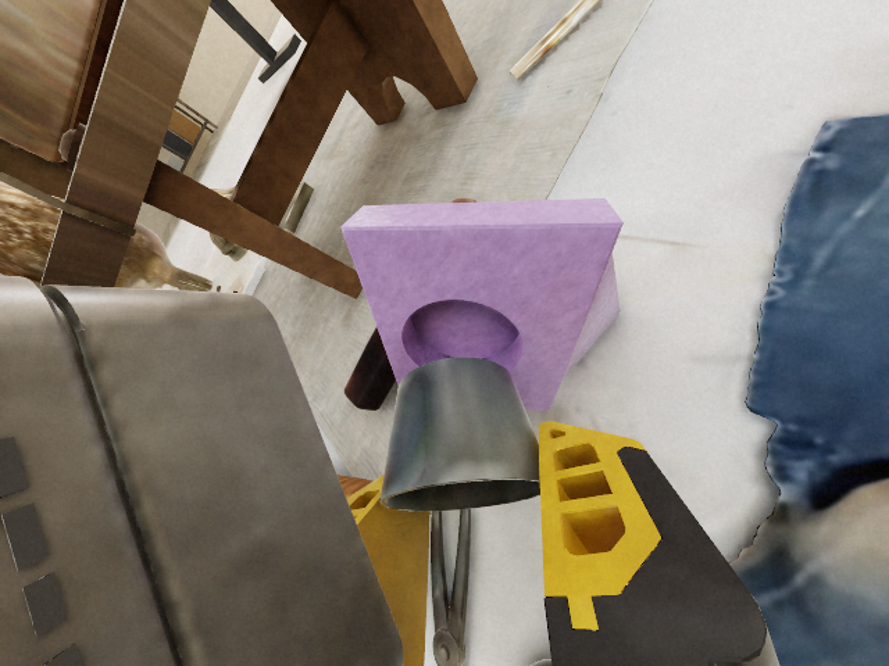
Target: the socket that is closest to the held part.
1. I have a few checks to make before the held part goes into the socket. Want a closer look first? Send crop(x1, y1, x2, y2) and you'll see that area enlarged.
crop(330, 190, 640, 500)
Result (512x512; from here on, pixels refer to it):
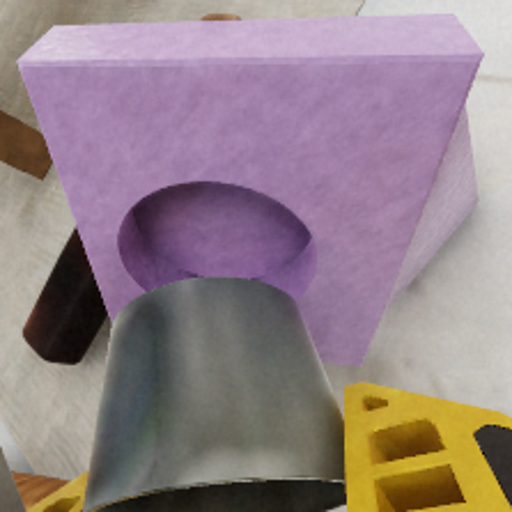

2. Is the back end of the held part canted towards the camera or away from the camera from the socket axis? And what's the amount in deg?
4° away

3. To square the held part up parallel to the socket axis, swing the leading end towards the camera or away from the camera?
Away

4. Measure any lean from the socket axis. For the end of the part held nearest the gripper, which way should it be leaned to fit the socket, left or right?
left

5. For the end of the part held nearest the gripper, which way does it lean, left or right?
right

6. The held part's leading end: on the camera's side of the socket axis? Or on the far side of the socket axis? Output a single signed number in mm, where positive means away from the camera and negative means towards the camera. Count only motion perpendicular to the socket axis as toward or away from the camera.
7

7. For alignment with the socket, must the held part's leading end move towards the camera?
Yes
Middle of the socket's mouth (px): (214, 260)
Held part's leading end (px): (205, 325)
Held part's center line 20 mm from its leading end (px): (213, 398)
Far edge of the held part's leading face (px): (198, 364)
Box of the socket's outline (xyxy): [118, 181, 317, 318]
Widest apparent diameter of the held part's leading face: 187 px
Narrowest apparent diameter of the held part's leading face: 91 px
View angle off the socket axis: 49°
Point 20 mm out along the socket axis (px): (204, 317)
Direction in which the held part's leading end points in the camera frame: [-0.07, -0.76, 0.64]
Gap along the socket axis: 18 mm
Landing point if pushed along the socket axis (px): (213, 277)
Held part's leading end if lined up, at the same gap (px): (205, 310)
